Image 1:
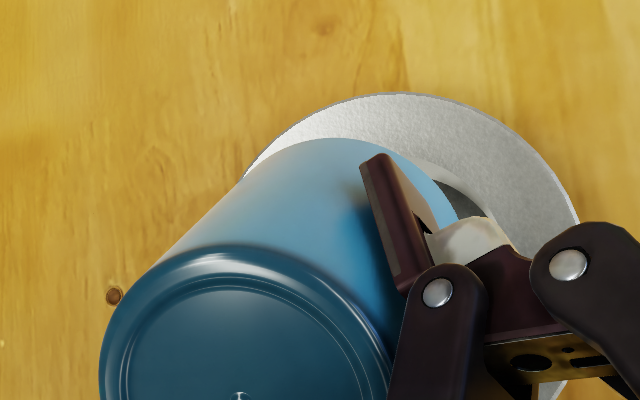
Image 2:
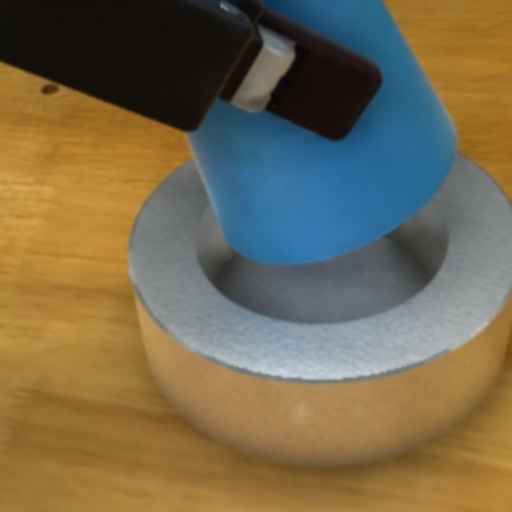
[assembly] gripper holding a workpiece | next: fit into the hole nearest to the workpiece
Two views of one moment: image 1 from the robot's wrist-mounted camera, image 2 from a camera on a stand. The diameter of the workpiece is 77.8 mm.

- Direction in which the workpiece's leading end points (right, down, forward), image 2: [0.46, 0.65, 0.60]

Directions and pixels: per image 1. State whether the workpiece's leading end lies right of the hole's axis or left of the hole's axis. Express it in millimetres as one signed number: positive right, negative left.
-10.1

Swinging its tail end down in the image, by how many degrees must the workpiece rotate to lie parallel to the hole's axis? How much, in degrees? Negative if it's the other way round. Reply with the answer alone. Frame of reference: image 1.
-21
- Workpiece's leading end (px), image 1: (336, 266)
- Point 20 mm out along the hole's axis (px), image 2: (318, 183)
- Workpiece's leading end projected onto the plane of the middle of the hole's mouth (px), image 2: (333, 214)
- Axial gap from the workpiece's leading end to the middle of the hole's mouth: 15.3 mm
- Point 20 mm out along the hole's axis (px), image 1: (365, 270)

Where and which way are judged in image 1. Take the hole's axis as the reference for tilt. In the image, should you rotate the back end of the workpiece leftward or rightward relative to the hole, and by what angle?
Leftward, 4°

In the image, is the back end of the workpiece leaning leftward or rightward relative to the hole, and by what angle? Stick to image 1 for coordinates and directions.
Rightward, 4°
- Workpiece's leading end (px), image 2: (333, 176)
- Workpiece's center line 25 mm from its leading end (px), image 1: (318, 293)
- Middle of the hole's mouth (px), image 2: (319, 233)
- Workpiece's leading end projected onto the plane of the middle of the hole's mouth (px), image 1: (349, 269)

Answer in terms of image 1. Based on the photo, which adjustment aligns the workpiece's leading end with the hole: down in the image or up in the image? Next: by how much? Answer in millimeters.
Down, 1.9 mm
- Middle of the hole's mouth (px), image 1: (380, 274)
